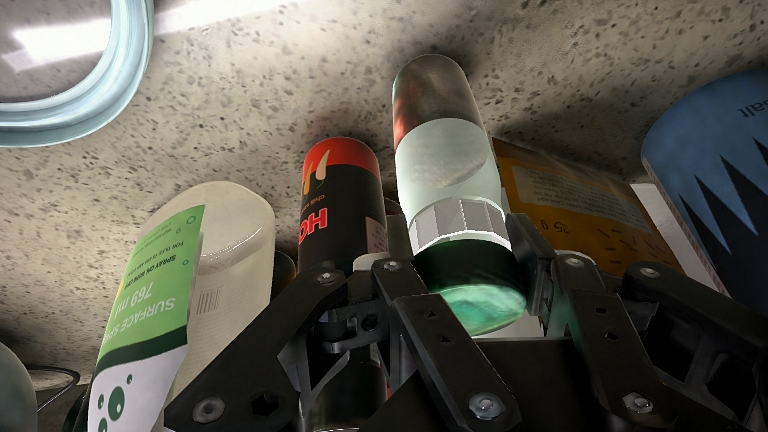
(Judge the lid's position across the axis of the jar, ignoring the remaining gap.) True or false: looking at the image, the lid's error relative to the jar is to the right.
False

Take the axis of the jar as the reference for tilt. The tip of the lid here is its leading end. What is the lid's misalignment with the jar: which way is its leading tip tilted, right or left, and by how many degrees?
Right, 2 degrees

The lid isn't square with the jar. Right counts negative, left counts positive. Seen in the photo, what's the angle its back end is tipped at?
2°

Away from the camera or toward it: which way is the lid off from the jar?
away

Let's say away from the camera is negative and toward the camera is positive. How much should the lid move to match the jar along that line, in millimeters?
+3 mm

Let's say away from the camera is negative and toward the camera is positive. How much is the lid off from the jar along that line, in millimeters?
-3 mm
